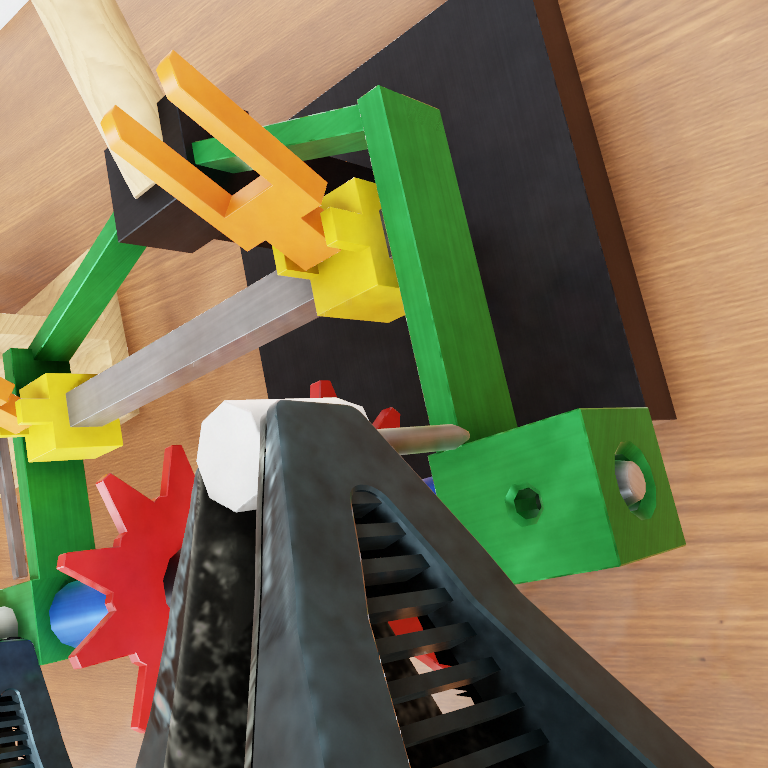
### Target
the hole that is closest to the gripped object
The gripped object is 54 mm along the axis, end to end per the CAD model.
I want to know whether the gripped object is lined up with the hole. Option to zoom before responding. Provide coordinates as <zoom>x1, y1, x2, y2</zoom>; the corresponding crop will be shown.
<zoom>330, 290, 600, 560</zoom>
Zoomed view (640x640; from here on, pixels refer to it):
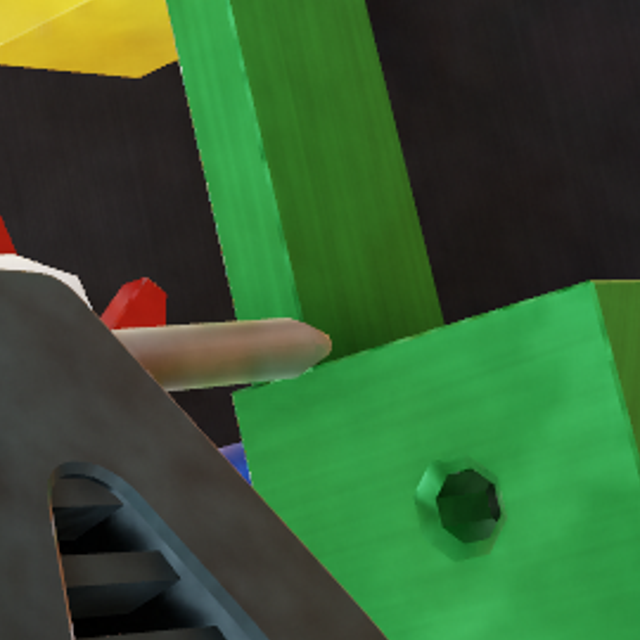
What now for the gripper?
Move the gripped object 13.6 mm down in the image and 4.0 mm towards the camera. Then slide it straight in.
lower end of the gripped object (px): (324, 344)
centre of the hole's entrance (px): (459, 507)
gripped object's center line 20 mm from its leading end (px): (152, 359)
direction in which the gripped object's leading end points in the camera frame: [0.67, -0.01, 0.75]
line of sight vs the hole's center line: 33°
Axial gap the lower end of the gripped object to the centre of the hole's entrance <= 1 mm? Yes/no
no
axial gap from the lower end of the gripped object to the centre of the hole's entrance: 9.6 mm
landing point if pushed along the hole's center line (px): (395, 341)
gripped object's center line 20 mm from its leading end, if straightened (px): (152, 354)
